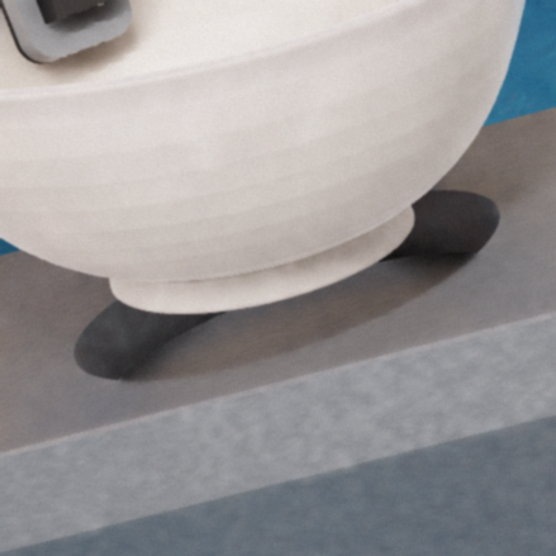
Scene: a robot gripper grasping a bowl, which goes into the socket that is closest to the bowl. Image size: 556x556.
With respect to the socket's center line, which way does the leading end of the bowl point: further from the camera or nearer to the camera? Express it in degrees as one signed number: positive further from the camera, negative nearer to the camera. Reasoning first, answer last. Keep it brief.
If it were straight, the bowl would be seen about 74° from end-on
It's seen about 71° from end-on
Its rear end leans 74 - 71 = 3° nearer to the camera, so its leading end points further from the camera
Answer: 3
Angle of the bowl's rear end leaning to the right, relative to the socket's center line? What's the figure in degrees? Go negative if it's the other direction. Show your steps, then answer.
Leading end at (263, 251)
30 mm back along its center line: (226, 94)
If it were straight, that would be at (210, 97)
The difference has a component of 16.2 px to the right
At about 5.66 px/mm, that's 16.2 / 5.66 = 2.9 mm
Its rear end leans asin(2.9 / 30) = 6° that way, so its leading end points to the left
Answer: 6
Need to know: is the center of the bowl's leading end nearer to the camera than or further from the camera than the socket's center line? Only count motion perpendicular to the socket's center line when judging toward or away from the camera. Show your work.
Leading end at (263, 251), socket at (287, 281)
Gap along the axis ≈ 4.9 mm
Pushed straight in, it lands at (272, 276)
Its miss has a component of 9.5 px further from the camera
Scale that way ≈ 1.57 px/mm
Offset = 9.5 / 1.57 = 6.1 mm
Answer: Further
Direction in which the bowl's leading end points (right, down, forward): [0.19, 0.89, 0.40]
